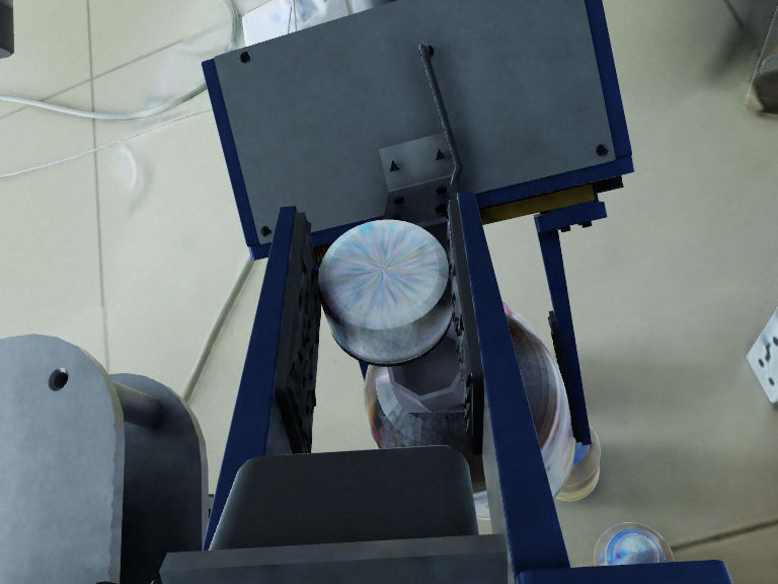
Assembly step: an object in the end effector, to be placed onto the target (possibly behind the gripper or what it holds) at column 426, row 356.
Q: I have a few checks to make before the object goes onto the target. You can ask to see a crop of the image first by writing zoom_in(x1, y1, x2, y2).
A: zoom_in(320, 190, 570, 440)
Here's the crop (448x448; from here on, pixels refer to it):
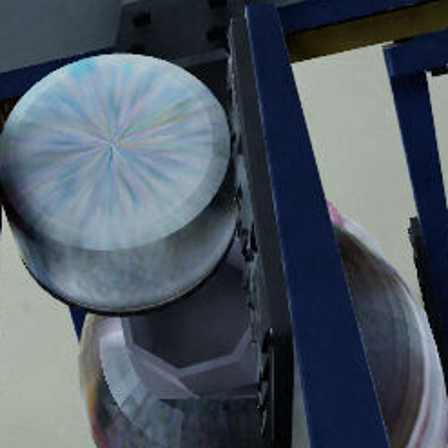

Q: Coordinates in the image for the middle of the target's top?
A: (189, 298)

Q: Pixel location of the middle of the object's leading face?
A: (125, 214)

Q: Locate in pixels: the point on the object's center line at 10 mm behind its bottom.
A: (117, 177)

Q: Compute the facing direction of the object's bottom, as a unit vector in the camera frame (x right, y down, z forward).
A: [0.10, 0.52, 0.85]

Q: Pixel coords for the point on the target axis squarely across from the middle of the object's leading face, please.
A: (132, 229)

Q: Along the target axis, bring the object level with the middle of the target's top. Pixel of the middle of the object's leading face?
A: (182, 285)

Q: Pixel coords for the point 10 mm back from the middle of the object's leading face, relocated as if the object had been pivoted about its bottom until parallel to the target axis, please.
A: (104, 189)

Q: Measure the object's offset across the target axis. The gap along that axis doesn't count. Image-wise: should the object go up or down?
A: Down

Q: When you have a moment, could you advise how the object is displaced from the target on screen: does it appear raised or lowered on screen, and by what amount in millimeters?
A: Raised, 2.4 mm

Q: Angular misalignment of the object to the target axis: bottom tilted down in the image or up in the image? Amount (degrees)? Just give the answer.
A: 9° down

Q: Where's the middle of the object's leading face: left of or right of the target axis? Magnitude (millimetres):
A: 1.1 mm left

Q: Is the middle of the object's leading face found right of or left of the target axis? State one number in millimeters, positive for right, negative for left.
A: -1.1

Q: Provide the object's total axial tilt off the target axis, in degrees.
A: 14
